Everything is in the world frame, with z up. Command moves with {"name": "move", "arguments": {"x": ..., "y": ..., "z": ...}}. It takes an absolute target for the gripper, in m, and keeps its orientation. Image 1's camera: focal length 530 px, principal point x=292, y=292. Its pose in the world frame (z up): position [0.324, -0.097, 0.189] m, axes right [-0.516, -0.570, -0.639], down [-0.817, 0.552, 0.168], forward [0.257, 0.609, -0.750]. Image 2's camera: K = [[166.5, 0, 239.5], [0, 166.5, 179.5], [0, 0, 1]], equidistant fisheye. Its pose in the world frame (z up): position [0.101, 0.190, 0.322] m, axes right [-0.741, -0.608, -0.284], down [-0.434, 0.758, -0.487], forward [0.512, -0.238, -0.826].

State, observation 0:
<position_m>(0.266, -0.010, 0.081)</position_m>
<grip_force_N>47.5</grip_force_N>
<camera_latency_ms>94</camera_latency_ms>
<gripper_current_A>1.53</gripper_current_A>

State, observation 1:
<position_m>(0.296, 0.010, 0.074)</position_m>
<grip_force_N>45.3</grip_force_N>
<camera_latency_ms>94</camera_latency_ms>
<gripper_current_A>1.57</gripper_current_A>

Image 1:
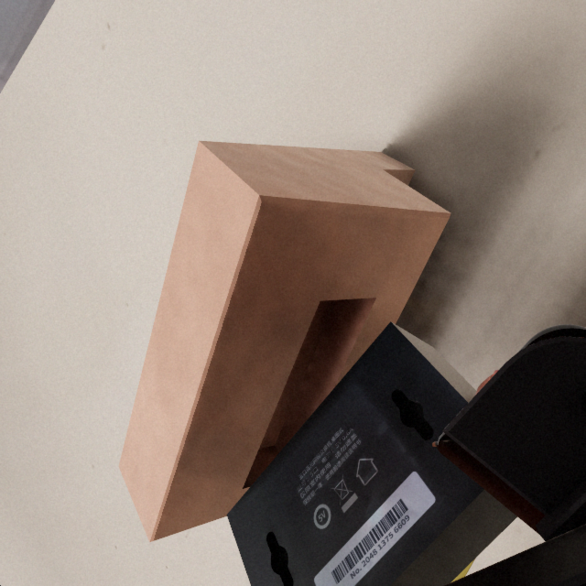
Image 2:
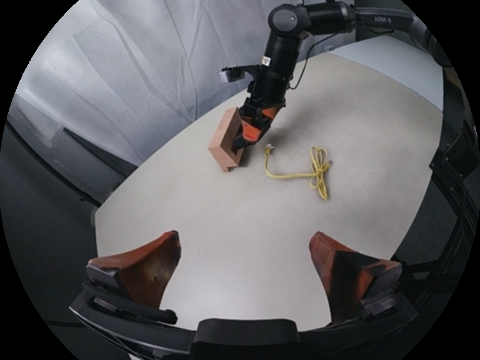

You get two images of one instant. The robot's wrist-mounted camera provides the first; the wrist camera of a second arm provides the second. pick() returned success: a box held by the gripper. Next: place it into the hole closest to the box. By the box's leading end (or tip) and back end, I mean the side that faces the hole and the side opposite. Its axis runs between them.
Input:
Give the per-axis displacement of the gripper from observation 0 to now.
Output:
(0.030, 0.020, -0.007)
